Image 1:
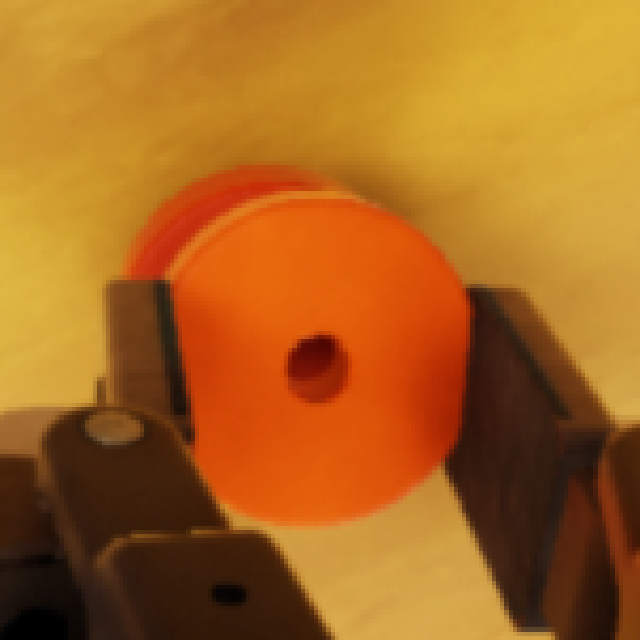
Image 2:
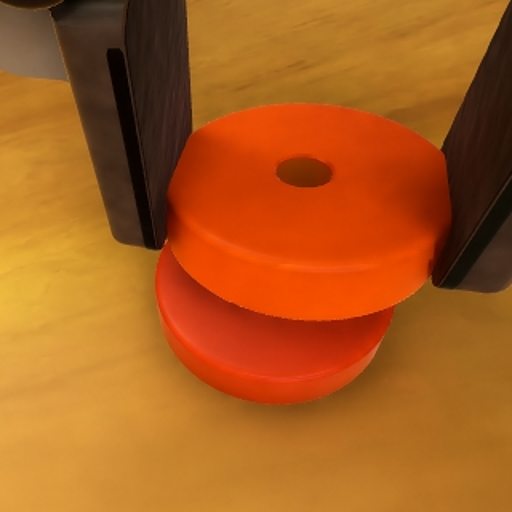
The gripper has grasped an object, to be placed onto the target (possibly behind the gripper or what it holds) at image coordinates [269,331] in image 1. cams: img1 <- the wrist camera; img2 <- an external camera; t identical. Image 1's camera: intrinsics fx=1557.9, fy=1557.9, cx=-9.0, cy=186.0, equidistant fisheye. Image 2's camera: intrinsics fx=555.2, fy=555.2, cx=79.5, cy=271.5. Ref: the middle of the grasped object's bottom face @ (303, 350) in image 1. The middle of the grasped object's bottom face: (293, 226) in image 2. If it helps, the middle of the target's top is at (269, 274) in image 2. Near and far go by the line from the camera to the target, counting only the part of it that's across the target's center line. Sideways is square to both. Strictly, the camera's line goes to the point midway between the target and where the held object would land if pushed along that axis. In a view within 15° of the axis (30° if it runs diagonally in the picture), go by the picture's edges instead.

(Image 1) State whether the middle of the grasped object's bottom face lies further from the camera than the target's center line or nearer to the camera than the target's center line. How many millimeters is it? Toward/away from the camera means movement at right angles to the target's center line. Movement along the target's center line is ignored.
nearer, 0.6 mm
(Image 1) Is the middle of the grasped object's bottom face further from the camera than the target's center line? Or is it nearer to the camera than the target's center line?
nearer
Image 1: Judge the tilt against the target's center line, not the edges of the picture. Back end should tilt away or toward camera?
away
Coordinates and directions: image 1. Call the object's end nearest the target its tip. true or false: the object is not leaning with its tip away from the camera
false
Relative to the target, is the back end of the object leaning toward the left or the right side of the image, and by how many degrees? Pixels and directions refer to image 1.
Toward the right side, 5 degrees
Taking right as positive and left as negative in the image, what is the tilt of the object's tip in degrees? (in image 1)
-5°
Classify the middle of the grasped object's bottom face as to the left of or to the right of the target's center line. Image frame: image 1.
right
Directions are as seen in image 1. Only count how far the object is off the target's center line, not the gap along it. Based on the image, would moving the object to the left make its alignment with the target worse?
No
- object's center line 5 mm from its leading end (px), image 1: (311, 359)
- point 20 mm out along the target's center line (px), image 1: (292, 398)
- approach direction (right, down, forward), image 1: [0.05, -0.27, 0.96]
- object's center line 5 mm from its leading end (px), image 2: (298, 198)
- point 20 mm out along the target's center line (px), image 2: (280, 187)
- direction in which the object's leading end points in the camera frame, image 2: [0.13, 0.70, 0.70]
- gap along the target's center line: 10.4 mm
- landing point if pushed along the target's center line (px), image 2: (286, 267)
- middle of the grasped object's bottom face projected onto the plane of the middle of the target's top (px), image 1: (291, 317)
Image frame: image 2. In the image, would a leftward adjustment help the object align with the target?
Yes
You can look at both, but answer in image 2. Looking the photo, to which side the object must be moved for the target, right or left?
Left
